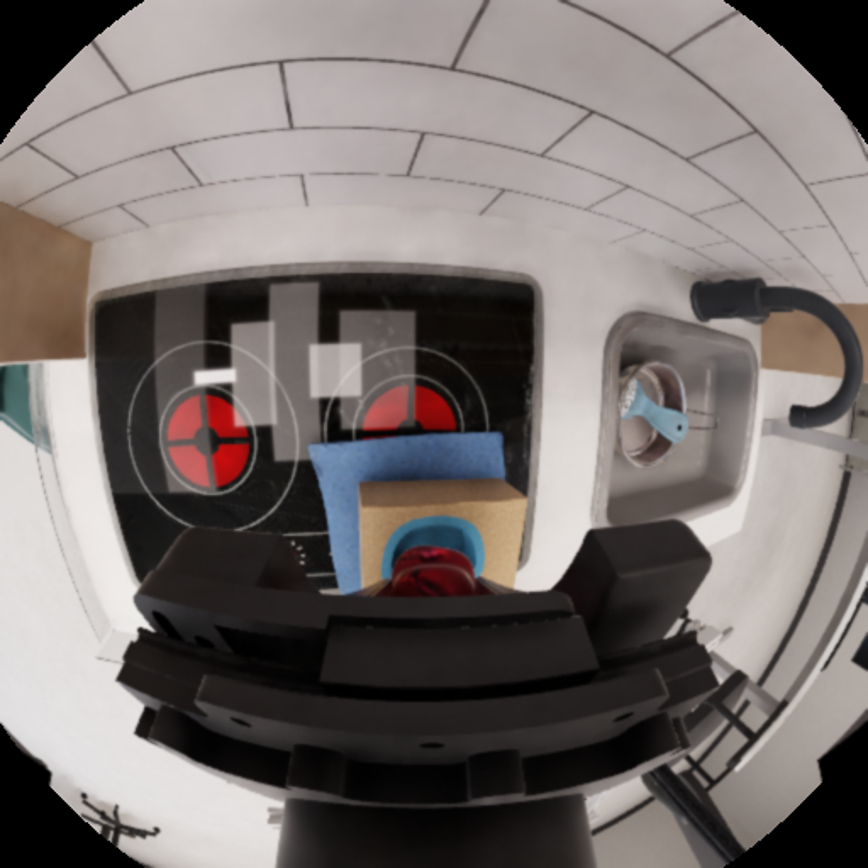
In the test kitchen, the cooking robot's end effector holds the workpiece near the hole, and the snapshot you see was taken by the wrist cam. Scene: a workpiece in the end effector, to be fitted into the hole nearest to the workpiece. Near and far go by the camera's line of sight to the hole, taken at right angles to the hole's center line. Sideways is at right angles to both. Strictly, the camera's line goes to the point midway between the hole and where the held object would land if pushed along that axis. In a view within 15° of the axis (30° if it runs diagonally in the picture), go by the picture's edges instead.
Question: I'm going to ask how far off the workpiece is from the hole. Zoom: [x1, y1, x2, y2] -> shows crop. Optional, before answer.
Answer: [330, 490, 510, 670]
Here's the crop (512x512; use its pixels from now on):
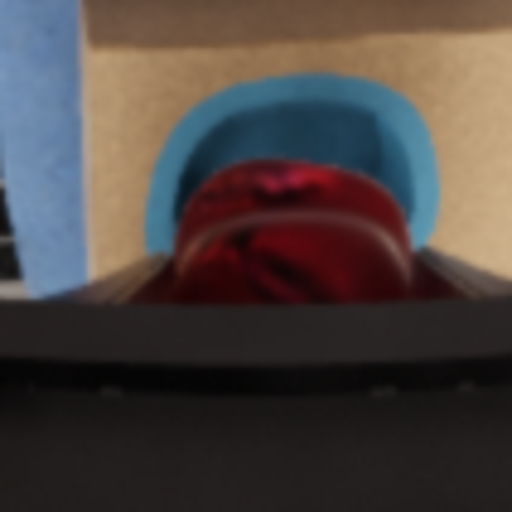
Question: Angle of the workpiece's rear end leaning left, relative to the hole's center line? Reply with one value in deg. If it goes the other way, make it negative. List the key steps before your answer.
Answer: Leading end at (289, 242)
10 mm back along its center line: (289, 280)
If it were straight, that would be at (304, 275)
The difference has a component of 15.5 px left
At about 6.18 px/mm, that's 15.5 / 6.18 = 2.5 mm
Its rear end leans asin(2.5 / 10) = 14° that way, so its leading end points right
Answer: 14
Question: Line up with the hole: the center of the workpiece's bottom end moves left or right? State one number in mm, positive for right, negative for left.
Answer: 3.3
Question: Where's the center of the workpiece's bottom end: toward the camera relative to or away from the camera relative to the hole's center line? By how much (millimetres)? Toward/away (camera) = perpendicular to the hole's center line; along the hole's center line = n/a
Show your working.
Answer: Leading end at (289, 242), hole at (294, 209)
Gap along the axis ≈ 5.6 mm
Pushed straight in, it lands at (281, 225)
Its miss has a component of 9.8 px away from the camera
Scale that way ≈ 4.65 px/mm
Offset = 9.8 / 4.65 = 2.1 mm
Answer: Away, 2.1 mm
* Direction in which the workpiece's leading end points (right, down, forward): [-0.01, -0.29, 0.96]
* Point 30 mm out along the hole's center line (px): (343, 308)
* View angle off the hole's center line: 34°
